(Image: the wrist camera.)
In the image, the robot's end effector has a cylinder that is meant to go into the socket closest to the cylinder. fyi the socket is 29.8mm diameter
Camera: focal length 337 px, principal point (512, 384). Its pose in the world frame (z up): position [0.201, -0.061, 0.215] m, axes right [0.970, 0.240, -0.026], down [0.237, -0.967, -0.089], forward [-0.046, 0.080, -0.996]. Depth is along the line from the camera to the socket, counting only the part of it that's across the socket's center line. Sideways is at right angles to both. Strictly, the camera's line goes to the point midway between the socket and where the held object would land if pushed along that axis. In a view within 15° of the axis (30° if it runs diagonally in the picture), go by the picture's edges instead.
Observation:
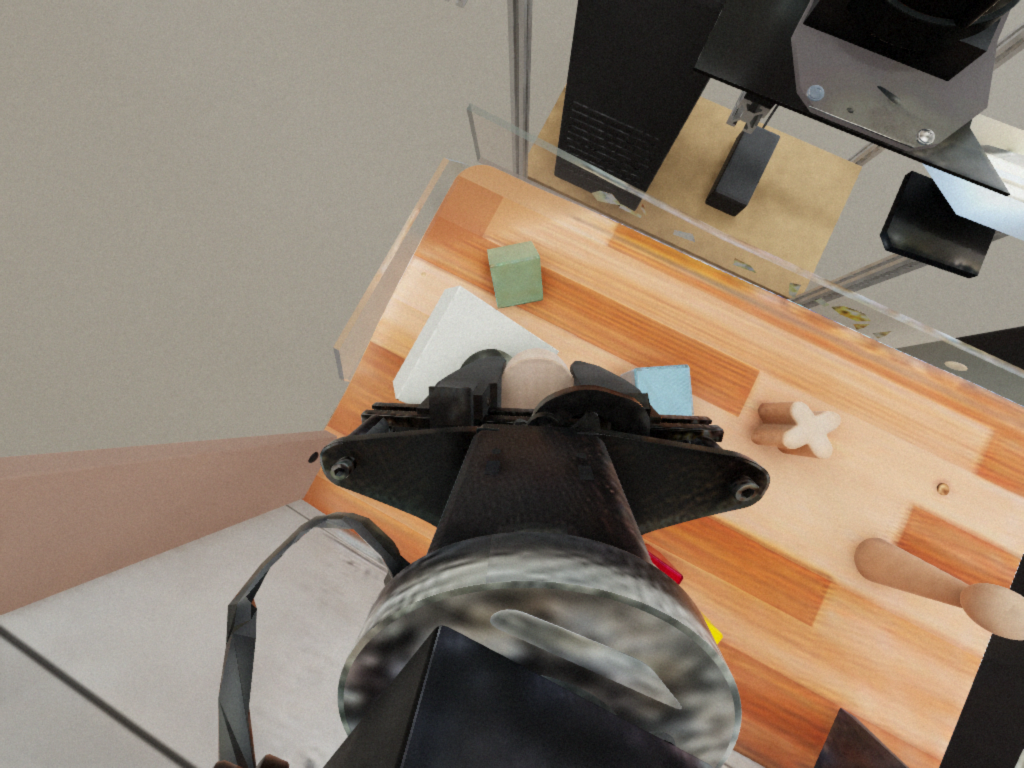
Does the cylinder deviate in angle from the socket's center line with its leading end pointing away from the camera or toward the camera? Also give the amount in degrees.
Away, 21.7°

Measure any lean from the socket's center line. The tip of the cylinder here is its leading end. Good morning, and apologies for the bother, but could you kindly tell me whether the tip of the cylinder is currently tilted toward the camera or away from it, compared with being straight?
Away

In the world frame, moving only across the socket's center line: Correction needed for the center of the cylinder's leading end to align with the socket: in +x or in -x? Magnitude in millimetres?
-x, 15.3 mm

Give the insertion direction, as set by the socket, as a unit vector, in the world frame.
[-0.44, 0.19, -0.88]

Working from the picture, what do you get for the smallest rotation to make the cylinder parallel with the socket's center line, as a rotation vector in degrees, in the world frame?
[-5, 23, 7]

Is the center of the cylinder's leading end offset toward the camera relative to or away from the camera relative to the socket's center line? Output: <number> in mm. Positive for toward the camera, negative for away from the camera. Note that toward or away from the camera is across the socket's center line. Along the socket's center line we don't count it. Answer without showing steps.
-14.6

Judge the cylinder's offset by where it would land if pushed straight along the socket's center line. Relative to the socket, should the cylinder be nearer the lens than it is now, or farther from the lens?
Nearer

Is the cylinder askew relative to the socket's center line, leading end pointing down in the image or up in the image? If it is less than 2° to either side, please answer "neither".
Up

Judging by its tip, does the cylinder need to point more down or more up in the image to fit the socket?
down

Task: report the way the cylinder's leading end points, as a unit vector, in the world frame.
[-0.03, 0.30, -0.95]
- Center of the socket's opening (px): (489, 382)
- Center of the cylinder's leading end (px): (536, 381)
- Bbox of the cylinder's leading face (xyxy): [502, 348, 570, 414]
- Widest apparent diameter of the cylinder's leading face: 68 px
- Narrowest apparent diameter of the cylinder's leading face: 66 px
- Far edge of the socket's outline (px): (516, 397)
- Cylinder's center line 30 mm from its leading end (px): (536, 399)
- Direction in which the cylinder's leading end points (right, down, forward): [0.06, -0.21, 0.98]
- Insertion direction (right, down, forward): [-0.36, -0.21, 0.91]
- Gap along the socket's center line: 9.1 mm
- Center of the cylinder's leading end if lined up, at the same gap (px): (496, 387)
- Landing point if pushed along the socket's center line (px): (527, 377)
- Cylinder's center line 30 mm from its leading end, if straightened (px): (572, 399)
